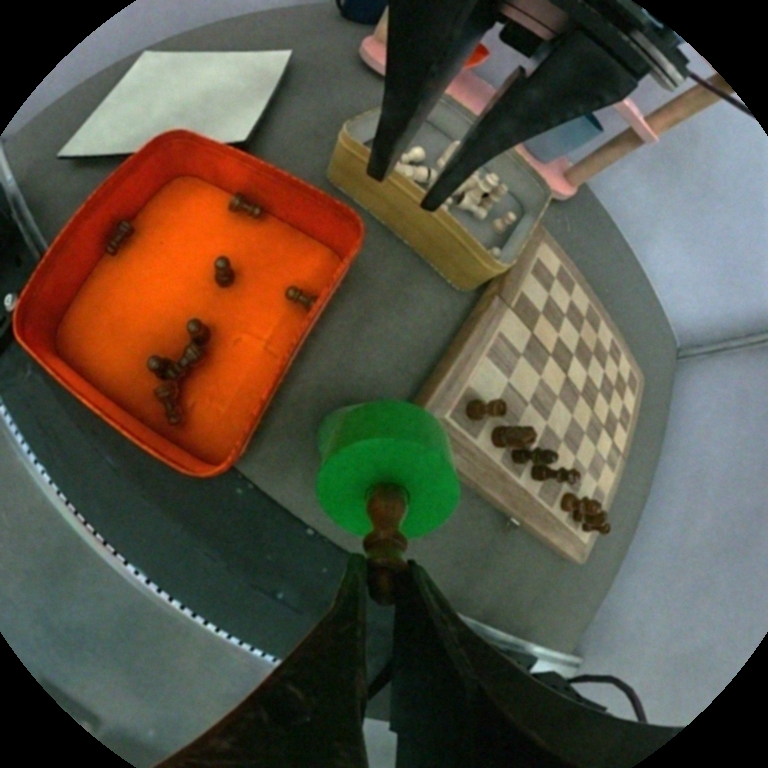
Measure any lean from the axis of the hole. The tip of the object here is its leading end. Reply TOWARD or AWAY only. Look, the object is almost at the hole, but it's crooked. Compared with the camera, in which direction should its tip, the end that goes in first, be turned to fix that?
TOWARD

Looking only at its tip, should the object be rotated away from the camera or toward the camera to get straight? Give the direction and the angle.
Toward the camera, 6.3°

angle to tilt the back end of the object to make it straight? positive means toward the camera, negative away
-6.3°

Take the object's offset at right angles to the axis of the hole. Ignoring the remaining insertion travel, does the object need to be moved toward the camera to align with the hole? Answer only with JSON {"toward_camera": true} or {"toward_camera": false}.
{"toward_camera": false}

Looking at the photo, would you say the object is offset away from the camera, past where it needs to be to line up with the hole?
No

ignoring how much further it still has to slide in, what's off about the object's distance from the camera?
it's too close
